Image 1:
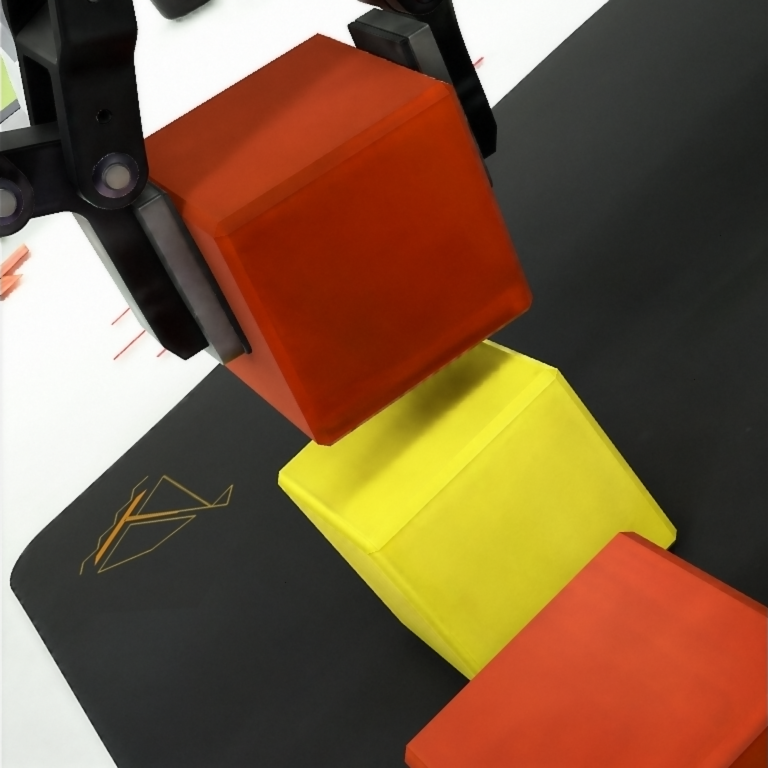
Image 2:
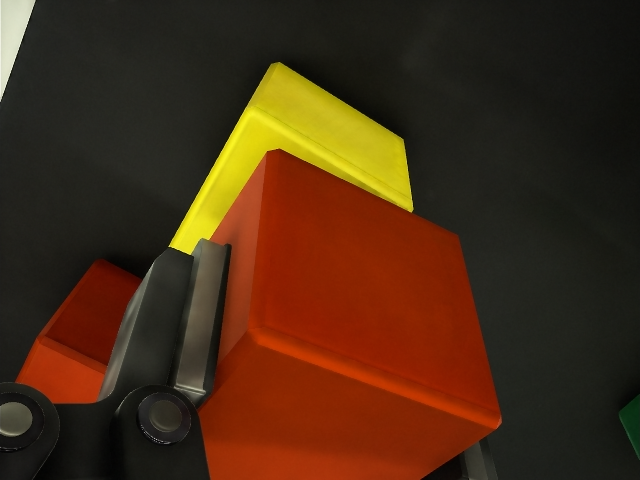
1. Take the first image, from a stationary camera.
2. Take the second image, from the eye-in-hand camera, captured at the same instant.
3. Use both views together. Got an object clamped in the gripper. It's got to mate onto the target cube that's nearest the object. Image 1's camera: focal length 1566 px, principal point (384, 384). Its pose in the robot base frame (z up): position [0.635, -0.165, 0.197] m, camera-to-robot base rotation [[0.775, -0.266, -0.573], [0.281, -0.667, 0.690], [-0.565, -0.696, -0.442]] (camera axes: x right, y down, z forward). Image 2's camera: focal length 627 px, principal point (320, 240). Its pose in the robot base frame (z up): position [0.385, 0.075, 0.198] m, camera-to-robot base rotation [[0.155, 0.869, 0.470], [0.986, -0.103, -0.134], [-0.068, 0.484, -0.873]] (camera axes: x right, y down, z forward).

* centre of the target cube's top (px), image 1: (405, 422)
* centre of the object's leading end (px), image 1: (370, 335)
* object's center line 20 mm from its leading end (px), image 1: (333, 253)
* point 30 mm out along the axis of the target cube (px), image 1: (316, 313)
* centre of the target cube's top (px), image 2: (286, 232)
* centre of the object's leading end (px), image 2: (315, 258)
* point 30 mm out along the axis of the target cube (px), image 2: (270, 295)
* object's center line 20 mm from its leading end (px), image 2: (314, 324)
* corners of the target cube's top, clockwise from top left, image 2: (248, 108), (415, 208), (317, 334), (166, 253)
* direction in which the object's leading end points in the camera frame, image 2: [0.00, -0.68, 0.73]
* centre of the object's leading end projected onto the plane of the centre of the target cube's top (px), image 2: (319, 227)
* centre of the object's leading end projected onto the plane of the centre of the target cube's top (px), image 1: (416, 392)
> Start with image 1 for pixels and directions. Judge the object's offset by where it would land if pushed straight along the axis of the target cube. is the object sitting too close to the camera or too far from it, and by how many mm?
too far from the camera, 7.1 mm
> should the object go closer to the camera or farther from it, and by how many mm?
closer to the camera, 7.1 mm
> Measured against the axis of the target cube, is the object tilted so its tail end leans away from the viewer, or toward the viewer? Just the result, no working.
toward
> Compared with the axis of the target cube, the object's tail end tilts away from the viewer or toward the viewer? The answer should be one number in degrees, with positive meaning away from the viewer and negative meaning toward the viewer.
-8
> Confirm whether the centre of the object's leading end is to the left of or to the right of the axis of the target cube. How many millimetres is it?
right, 5.5 mm
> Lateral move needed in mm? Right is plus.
-5.5 mm
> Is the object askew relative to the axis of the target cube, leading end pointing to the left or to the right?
left
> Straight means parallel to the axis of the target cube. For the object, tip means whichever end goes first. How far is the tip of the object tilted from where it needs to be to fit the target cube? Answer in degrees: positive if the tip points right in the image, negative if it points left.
-12°
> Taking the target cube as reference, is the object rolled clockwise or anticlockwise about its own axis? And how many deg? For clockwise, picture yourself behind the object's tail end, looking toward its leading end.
0°
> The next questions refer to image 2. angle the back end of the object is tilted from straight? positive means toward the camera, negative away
-13°
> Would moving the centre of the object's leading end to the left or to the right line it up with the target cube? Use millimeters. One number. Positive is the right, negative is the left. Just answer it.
-8.4
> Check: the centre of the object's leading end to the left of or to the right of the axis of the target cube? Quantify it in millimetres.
right, 8.4 mm
